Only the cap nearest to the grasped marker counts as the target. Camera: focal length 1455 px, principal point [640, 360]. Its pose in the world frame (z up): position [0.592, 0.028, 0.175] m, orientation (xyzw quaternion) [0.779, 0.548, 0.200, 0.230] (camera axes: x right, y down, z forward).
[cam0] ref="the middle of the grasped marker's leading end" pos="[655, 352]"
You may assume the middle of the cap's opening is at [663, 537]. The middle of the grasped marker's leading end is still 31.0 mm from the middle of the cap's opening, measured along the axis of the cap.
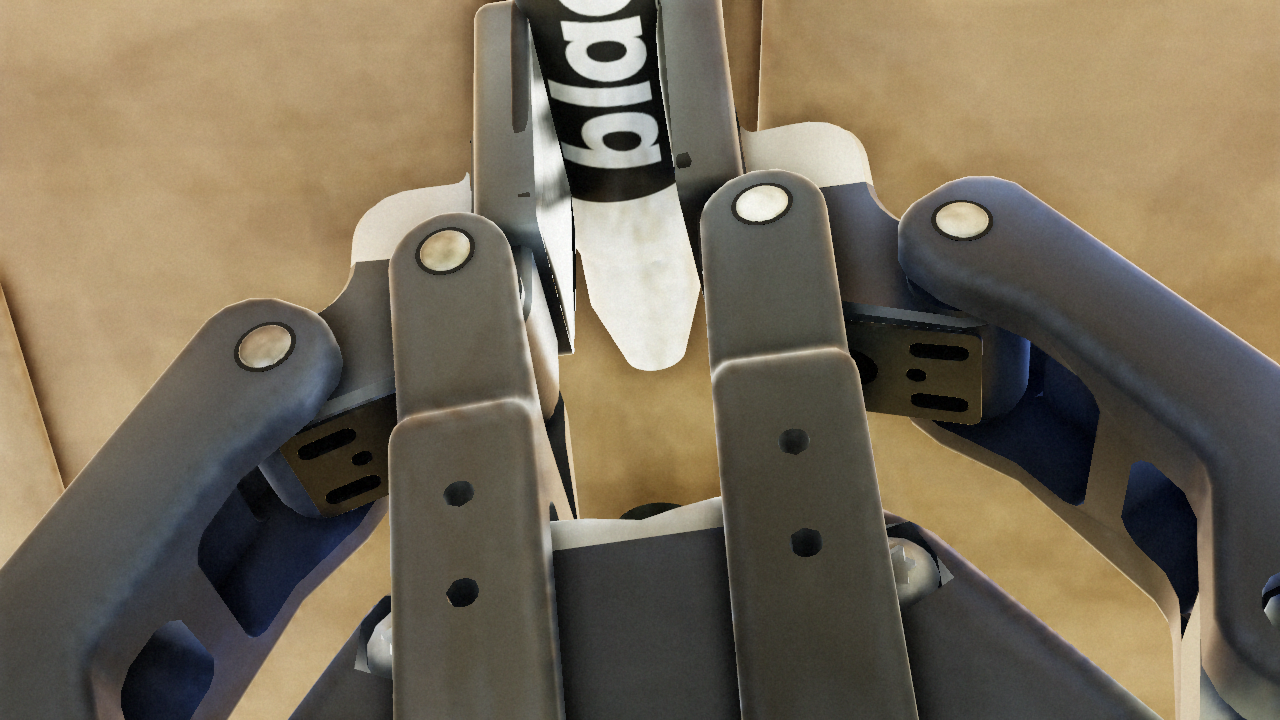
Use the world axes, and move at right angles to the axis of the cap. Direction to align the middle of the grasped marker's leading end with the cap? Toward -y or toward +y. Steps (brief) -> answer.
Move to the right ≈ 2.5 mm, along [0.35, 0.93, 0.10]
Move further from the camera ≈ -1.9 mm, along [0.04, 0.10, -0.99]
y: 2.5 × 0.93 + -1.9 × 0.1 = 2.1 mm
Answer: +y

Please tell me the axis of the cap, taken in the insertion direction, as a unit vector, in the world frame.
[0.94, -0.35, 0.00]

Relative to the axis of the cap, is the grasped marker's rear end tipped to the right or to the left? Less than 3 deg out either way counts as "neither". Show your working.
Leading end at [655, 352]
30 mm back along its center line: [621, 154]
If it were straight, that would be at [665, 149]
The difference has a component of 44.1 px to the left
At about 8.25 px/mm, that's 44.1 / 8.25 = 5.3 mm
Its rear end leans asin(5.3 / 30) = 10° that way, so its leading end points to the right
Answer: Left

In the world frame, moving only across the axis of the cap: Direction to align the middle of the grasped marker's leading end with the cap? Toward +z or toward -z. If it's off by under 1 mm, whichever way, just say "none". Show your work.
Move to the right ≈ 2.5 mm, along [0.35, 0.93, 0.10]
Move further from the camera ≈ -1.9 mm, along [0.04, 0.10, -0.99]
z: 2.5 × 0.1 + -1.9 × -0.99 = 2.1 mm
Answer: +z

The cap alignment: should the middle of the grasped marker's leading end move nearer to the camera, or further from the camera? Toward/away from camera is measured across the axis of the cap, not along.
Nearer

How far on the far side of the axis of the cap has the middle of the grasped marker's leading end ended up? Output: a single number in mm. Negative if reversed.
1.9

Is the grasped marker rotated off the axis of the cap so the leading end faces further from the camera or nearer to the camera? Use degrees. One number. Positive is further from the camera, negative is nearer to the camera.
2

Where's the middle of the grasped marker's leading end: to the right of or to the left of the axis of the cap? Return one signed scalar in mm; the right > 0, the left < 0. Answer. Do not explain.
-2.5

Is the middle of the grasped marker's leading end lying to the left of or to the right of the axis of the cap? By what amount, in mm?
2.5 mm left

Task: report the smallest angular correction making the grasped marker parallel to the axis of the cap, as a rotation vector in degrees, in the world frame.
[0, -1, -10]

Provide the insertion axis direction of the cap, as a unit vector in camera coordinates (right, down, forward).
[-0.03, 0.82, 0.57]

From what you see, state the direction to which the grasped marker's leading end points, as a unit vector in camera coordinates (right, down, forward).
[0.15, 0.79, 0.59]

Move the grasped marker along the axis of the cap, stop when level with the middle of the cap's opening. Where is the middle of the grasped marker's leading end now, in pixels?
[647, 527]
